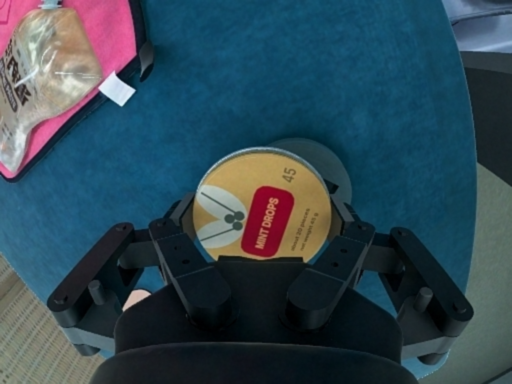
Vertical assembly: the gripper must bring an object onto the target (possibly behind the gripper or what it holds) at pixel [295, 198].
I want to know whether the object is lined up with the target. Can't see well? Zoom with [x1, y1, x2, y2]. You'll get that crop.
[100, 10, 360, 270]
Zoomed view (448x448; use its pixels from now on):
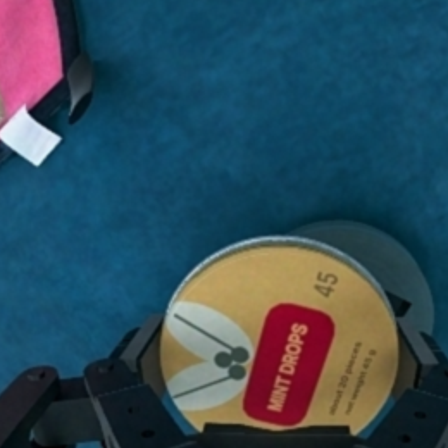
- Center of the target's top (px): [337, 325]
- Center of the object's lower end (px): [279, 354]
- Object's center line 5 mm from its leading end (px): [279, 361]
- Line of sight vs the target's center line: 29°
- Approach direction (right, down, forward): [0.11, -0.46, 0.88]
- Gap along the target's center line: 25.0 mm
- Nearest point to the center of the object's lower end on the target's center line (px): [339, 362]
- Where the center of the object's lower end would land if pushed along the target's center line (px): [285, 317]
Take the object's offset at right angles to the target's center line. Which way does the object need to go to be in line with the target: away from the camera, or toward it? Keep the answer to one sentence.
It needs to go away from the camera.
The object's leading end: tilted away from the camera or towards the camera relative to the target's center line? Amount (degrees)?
6° away
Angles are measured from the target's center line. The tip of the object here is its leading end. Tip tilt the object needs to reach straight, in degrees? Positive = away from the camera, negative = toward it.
-6°
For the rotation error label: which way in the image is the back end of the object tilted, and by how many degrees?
Right, 4°
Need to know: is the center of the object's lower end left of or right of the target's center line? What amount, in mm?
19.7 mm left
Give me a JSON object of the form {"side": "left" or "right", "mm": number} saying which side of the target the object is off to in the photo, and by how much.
{"side": "left", "mm": 19.7}
